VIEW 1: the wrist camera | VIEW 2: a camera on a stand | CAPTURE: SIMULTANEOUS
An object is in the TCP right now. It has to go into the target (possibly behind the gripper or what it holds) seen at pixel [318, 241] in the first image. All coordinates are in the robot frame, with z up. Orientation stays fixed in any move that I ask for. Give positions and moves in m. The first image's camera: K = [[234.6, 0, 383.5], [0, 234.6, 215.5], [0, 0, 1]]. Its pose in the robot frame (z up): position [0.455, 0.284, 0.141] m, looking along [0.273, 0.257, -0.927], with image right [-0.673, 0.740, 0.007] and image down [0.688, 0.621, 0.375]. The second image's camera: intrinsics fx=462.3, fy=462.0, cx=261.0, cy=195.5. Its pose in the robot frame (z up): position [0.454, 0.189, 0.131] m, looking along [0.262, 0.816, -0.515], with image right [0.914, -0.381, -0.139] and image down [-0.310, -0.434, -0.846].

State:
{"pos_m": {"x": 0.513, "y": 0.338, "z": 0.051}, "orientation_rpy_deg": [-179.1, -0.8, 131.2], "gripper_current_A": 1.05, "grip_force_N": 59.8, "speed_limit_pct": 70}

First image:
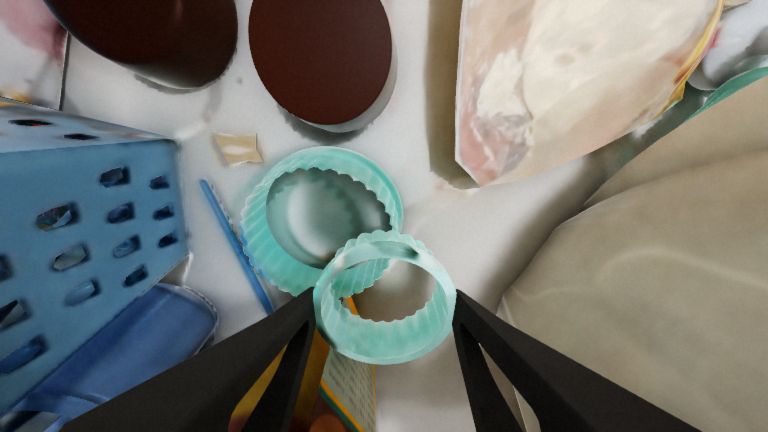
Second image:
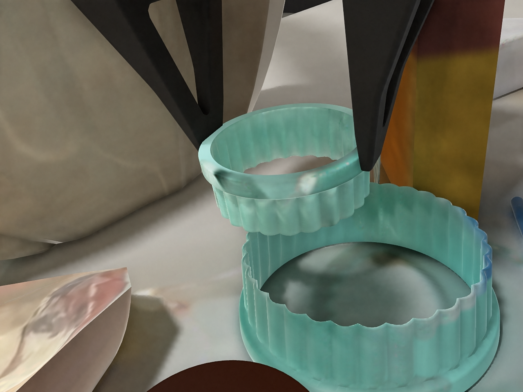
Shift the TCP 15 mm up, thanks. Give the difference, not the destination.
{"x": 0.000, "y": 0.000, "z": 0.015}
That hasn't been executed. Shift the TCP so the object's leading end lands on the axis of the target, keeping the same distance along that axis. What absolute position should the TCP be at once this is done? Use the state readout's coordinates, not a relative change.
{"x": 0.518, "y": 0.297, "z": 0.051}
